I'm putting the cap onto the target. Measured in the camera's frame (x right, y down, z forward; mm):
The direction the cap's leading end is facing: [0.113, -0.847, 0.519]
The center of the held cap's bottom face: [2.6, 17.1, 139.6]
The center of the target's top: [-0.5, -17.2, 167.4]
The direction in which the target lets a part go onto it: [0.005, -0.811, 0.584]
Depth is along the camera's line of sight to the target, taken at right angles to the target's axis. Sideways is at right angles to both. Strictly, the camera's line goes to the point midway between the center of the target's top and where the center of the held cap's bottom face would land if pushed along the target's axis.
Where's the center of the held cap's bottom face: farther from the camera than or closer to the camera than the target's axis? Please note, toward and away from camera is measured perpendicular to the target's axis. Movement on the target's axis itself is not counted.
closer
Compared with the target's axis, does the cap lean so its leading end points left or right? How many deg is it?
6.2 deg right
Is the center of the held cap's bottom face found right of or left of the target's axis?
right
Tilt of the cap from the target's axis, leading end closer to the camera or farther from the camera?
closer
